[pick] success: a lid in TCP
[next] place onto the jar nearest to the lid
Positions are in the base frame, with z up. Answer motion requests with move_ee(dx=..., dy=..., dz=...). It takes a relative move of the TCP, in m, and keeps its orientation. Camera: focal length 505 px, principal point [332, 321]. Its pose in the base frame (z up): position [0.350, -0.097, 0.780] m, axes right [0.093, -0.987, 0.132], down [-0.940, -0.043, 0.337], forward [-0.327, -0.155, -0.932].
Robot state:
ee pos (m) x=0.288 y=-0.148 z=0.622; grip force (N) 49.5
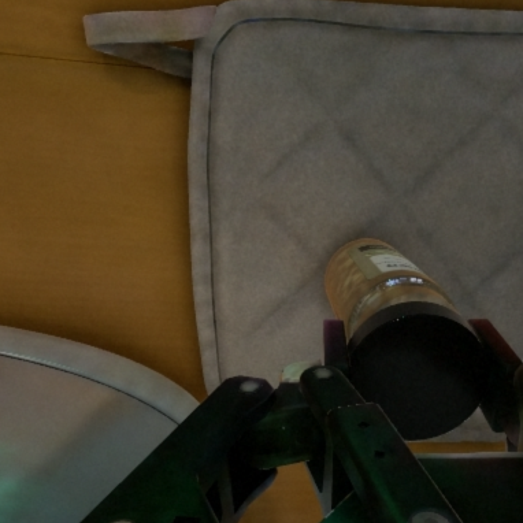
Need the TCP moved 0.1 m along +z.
move_ee(dx=0.000, dy=0.000, dz=0.100)
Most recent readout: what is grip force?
49.5 N
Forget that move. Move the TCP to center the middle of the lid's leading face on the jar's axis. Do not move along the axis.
move_ee(dx=0.004, dy=-0.002, dz=0.000)
